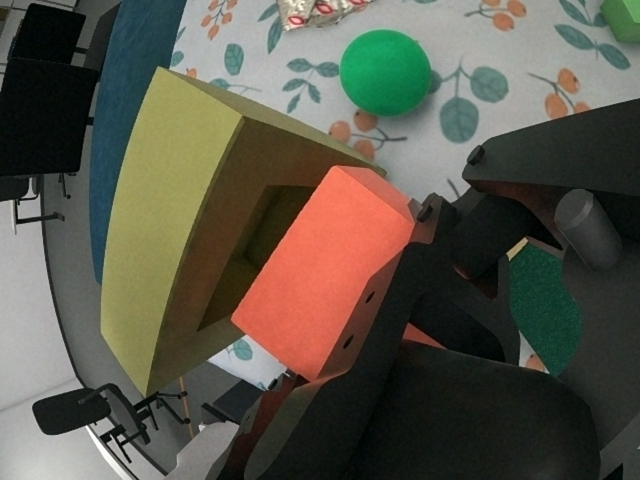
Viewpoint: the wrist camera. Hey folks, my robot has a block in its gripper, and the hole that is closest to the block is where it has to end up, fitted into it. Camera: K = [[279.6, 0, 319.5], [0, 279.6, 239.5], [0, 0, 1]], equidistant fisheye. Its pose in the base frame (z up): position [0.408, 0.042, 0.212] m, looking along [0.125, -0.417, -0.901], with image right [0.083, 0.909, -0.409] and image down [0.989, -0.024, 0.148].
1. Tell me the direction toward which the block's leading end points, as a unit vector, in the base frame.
[-0.67, -0.73, 0.13]

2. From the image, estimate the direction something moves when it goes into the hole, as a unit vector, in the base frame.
[-0.64, -0.77, 0.00]

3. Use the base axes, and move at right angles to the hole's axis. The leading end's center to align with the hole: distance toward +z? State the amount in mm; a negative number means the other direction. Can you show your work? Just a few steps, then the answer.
Move toward the bottom of the picture ≈ 16.4 mm, along [0.69, -0.57, 0.45]
Move away from the viewer ≈ 4.4 mm, along [0.34, -0.29, -0.89]
z: 16.4 × 0.45 + 4.4 × -0.89 = 3.5 mm
Answer: 3.5

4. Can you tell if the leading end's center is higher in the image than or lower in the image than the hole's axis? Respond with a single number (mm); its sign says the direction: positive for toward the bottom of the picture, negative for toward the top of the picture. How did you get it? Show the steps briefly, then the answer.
Leading end at (307, 233), hole at (274, 254)
Gap along the axis ≈ 6.5 mm
Pushed straight in, it lands at (296, 224)
Its miss has a component of 37.1 px toward the top of the picture
Scale that way ≈ 2.26 px/mm
Offset = 37.1 / 2.26 = 16.4 mm
Answer: -16.4

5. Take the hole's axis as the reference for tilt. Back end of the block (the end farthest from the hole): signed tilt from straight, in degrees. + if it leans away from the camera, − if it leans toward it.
8°

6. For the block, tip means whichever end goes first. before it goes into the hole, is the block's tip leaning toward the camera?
yes

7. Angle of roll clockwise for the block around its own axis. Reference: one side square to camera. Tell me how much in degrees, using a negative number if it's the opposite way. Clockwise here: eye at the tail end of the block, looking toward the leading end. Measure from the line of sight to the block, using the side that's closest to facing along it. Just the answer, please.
-23

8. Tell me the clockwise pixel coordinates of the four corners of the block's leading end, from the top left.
(333, 163), (368, 167), (294, 266), (228, 319)

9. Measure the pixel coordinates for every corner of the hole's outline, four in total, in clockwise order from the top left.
(266, 184), (343, 188), (279, 288), (195, 332)

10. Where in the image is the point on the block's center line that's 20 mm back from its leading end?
(343, 262)

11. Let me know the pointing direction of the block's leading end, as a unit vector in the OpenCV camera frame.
[-0.77, -0.63, 0.10]

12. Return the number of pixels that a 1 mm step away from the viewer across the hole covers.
0.7

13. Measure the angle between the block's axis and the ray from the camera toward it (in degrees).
81

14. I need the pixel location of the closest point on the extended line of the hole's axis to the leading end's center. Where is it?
(284, 263)

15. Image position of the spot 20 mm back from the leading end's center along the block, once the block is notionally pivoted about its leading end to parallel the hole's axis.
(343, 262)
